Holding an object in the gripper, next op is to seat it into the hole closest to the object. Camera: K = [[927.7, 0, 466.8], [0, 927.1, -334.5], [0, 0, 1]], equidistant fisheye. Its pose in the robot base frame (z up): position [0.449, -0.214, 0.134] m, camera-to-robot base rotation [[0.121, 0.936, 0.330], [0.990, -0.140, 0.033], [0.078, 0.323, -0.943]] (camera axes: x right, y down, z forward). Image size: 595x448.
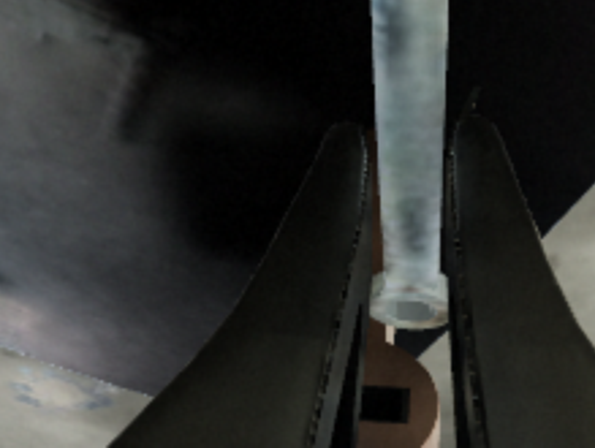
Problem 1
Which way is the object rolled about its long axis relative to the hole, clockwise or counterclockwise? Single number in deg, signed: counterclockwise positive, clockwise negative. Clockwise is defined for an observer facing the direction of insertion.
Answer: 0

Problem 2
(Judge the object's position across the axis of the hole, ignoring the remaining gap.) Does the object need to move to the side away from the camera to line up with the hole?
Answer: No

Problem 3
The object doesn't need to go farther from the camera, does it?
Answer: No, it doesn't.

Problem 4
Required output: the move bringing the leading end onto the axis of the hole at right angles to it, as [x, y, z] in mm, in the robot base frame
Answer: [-1.4, -8.8, 9.1]

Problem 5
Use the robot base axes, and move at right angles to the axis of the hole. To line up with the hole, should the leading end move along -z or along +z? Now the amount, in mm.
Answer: +z, 9 mm

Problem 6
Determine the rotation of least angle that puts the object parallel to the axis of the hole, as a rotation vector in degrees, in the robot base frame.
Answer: [-1, -5, -1]

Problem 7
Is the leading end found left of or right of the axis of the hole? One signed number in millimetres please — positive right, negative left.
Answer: 9

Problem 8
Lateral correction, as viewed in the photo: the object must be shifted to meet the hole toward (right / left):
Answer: Left

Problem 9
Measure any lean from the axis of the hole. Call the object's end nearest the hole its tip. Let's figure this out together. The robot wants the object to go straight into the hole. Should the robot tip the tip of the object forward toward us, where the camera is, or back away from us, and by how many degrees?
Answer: Forward toward us, 5 degrees.

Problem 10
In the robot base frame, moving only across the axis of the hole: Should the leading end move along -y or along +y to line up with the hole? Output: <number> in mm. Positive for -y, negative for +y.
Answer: 9

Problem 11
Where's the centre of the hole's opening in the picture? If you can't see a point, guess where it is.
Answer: [353, 402]

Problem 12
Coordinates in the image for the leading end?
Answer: [412, 317]

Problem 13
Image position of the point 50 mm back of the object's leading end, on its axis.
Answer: [409, 118]

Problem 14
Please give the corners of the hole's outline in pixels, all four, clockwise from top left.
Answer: [308, 383], [402, 389], [400, 421], [304, 414]

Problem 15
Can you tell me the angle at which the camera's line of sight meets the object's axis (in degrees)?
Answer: 26 degrees

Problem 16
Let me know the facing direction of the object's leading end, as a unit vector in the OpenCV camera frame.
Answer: [-0.03, 0.91, 0.40]

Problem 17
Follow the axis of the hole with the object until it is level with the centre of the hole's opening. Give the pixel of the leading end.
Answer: [412, 352]
